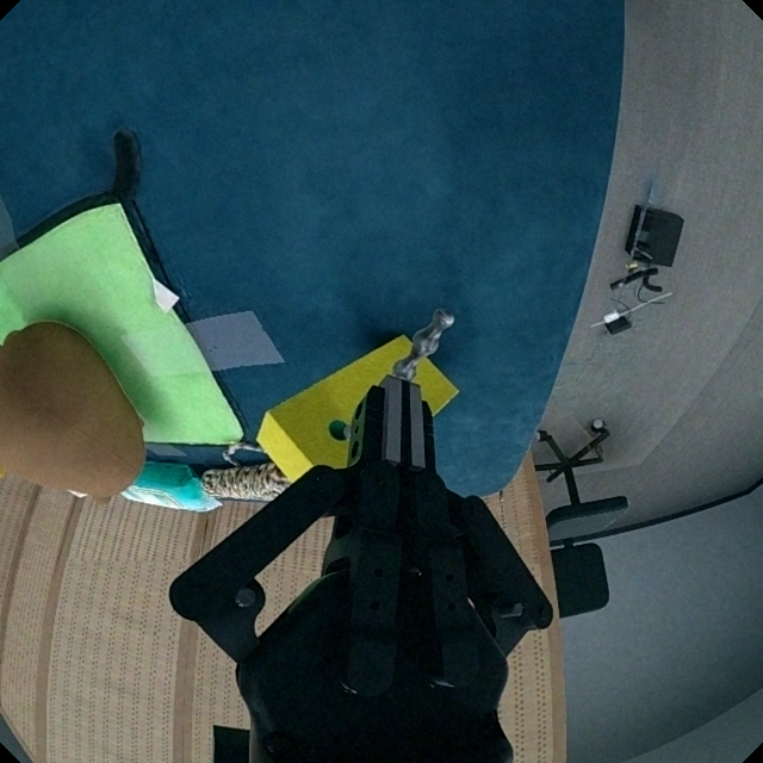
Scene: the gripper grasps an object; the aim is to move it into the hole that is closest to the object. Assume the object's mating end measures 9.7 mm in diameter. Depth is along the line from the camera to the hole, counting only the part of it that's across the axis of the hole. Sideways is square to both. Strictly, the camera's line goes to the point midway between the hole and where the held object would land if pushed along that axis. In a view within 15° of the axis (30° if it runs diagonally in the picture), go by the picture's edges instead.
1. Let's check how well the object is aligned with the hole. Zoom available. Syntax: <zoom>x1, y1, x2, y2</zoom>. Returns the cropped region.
<zoom>310, 380, 430, 500</zoom>
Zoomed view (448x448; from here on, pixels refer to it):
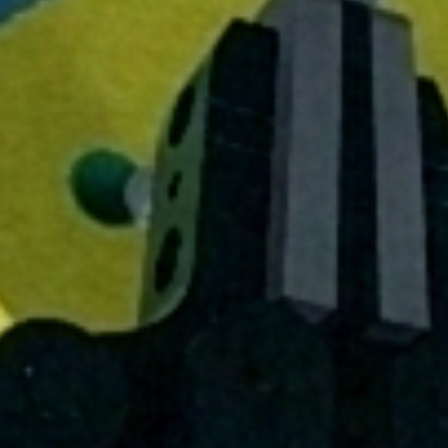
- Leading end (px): (157, 203)
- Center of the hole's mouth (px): (110, 188)
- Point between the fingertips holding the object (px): (307, 93)
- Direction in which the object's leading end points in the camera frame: [-0.44, 0.59, 0.68]
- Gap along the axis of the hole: 7 mm
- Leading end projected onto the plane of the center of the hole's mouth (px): (139, 225)
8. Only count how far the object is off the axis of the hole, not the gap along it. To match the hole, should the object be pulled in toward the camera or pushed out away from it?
Pushed out
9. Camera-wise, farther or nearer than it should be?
Nearer
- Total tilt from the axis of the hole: 2°
